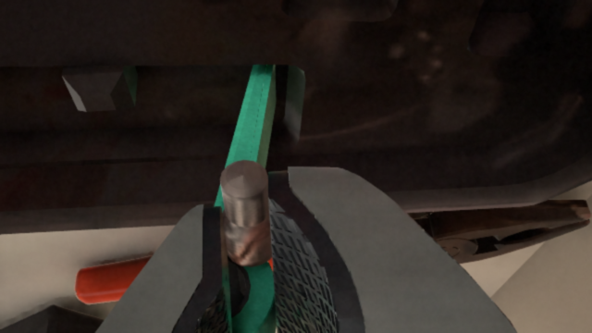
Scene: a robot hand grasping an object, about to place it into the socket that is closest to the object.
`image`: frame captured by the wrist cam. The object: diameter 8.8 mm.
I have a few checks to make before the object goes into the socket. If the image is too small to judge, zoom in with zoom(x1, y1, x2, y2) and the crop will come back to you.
zoom(130, 73, 390, 333)
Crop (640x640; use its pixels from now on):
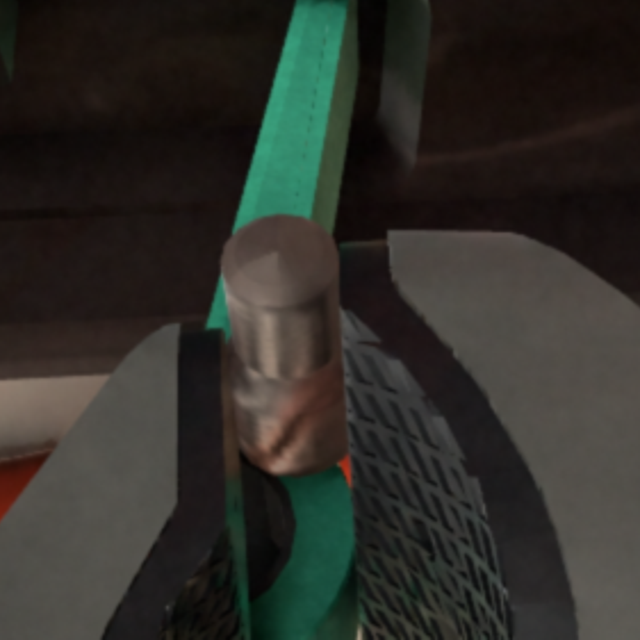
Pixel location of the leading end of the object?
(298, 429)
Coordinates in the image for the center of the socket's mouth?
(203, 529)
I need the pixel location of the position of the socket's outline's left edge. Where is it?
(120, 545)
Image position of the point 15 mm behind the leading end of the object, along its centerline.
(284, 302)
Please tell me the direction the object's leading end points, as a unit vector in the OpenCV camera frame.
[0.00, 0.63, 0.78]
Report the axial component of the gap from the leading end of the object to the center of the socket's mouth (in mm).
1
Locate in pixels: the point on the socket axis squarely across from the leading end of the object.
(201, 524)
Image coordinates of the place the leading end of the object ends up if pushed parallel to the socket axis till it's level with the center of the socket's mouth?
(299, 434)
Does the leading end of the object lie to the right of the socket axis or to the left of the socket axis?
right
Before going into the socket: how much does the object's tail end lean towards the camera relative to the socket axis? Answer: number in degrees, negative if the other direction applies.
-6
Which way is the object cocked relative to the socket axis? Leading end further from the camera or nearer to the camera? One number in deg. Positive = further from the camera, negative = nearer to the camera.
-6
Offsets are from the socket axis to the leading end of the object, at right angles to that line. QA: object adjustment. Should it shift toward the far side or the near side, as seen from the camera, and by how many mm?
Near side, 6 mm
